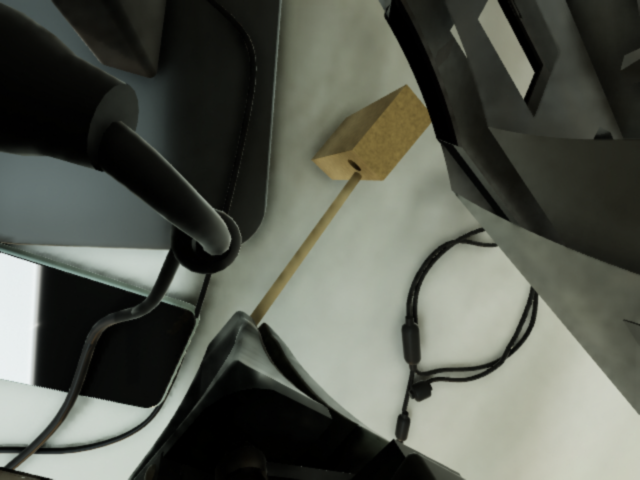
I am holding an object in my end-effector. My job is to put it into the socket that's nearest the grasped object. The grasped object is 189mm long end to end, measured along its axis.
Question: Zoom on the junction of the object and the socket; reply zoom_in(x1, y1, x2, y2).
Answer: zoom_in(310, 140, 410, 240)
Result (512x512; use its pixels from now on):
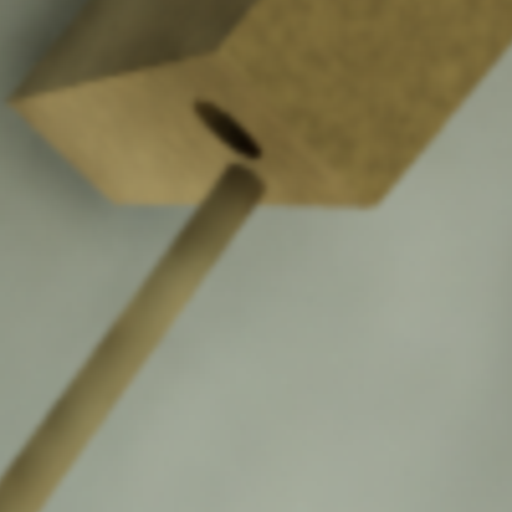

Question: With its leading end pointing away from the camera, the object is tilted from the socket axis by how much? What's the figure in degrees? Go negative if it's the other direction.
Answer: 10.2

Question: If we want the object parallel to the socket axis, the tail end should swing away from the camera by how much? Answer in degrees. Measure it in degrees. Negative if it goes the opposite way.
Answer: 10.2

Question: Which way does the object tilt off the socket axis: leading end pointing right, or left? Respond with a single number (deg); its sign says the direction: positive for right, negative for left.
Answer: -3.5

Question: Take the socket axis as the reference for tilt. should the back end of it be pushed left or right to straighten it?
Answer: left

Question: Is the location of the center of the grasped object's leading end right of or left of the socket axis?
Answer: right

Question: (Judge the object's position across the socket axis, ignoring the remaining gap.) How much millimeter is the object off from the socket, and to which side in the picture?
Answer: 4.3 mm to the right

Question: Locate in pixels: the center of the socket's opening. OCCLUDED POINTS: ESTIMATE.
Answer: (227, 129)

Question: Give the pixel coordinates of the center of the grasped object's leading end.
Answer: (246, 179)

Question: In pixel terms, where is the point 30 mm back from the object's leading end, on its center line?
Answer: (59, 439)

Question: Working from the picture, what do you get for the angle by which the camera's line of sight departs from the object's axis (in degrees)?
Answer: 65.2°

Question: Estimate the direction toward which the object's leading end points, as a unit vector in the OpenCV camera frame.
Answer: [0.57, -0.80, 0.19]

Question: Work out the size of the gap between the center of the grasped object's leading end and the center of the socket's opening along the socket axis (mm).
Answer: 3.1 mm

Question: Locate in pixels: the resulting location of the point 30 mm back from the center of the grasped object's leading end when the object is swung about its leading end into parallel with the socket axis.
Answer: (37, 432)

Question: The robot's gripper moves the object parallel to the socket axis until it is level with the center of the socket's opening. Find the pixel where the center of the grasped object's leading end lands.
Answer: (268, 153)
